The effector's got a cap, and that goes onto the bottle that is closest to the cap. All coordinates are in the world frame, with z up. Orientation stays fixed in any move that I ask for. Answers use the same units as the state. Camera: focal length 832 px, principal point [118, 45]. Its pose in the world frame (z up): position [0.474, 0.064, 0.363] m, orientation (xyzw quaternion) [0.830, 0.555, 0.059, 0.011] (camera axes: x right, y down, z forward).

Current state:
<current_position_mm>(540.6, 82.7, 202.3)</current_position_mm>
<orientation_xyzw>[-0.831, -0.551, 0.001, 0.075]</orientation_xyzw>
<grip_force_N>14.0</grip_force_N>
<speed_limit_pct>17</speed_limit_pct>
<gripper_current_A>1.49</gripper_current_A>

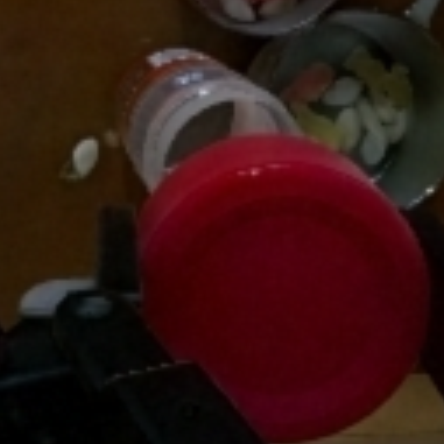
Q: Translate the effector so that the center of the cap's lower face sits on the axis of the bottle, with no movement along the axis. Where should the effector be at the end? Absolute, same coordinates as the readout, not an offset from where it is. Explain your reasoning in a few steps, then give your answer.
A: Now at (540.6, 82.7, 202.3)
Move by (7.3, 11.9, 0.0)
x: 540.6 + 7.3 = 547.9
y: 82.7 + 11.9 = 94.6
z: 202.3 + 0.0 = 202.3
Answer: (547.9, 94.6, 202.3)
